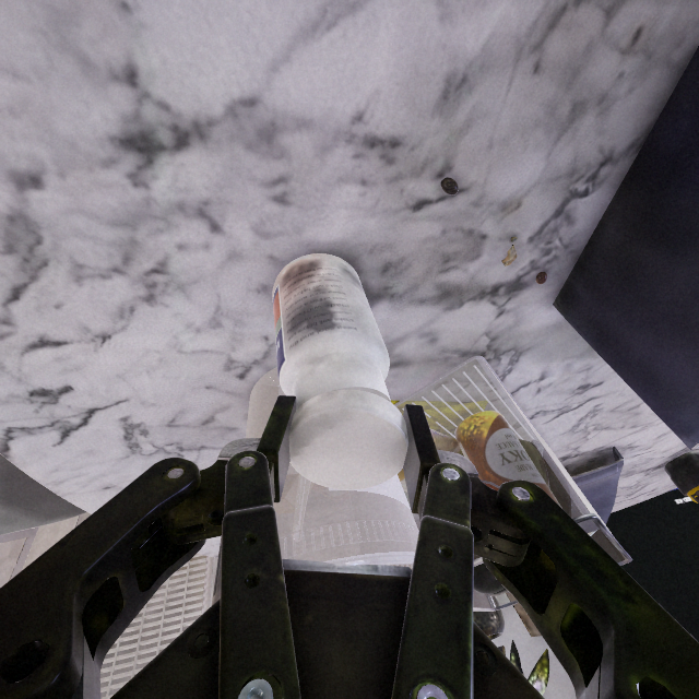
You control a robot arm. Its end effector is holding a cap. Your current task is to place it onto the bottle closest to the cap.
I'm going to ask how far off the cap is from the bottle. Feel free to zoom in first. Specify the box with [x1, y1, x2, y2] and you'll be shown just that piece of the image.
[270, 320, 470, 520]
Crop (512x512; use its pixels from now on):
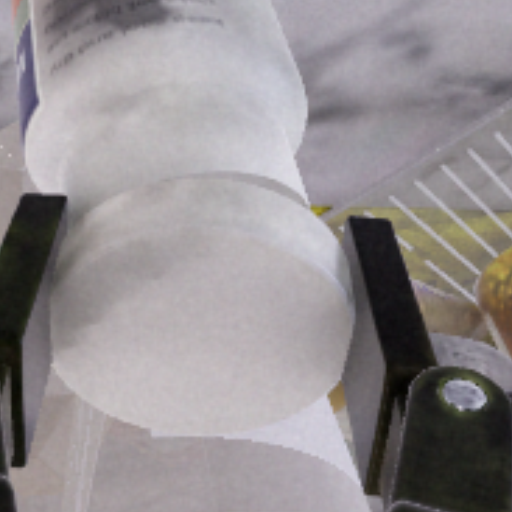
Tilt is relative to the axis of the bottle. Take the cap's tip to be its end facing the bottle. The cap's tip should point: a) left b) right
a
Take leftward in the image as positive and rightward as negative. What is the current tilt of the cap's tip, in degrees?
-10.3°
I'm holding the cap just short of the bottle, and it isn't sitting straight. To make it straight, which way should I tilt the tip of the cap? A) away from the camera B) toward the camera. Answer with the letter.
B
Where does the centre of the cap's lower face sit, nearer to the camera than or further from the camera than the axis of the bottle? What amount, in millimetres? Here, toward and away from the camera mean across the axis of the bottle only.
nearer, 0.6 mm
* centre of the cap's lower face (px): (201, 289)
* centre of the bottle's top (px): (193, 253)
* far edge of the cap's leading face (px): (216, 383)
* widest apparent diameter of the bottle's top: 250 px
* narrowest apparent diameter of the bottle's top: 141 px
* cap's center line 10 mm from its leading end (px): (199, 340)
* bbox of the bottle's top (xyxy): [66, 171, 313, 322]
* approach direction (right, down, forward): [-0.19, -0.69, 0.70]
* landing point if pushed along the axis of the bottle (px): (192, 251)
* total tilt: 15.2 degrees
